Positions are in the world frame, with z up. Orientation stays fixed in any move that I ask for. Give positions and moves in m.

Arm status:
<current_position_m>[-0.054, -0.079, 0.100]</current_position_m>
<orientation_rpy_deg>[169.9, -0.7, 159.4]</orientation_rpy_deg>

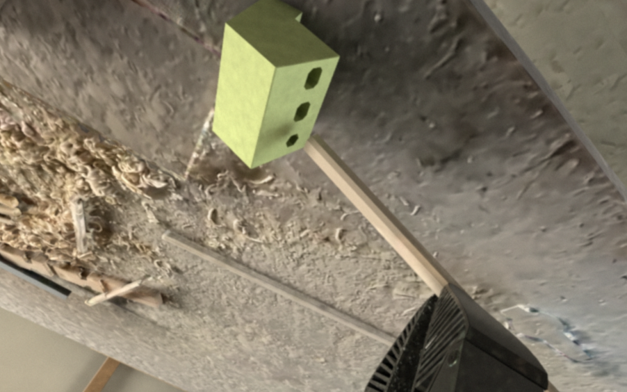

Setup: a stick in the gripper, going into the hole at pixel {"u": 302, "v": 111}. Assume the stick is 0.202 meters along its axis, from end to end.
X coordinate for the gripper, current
-0.054
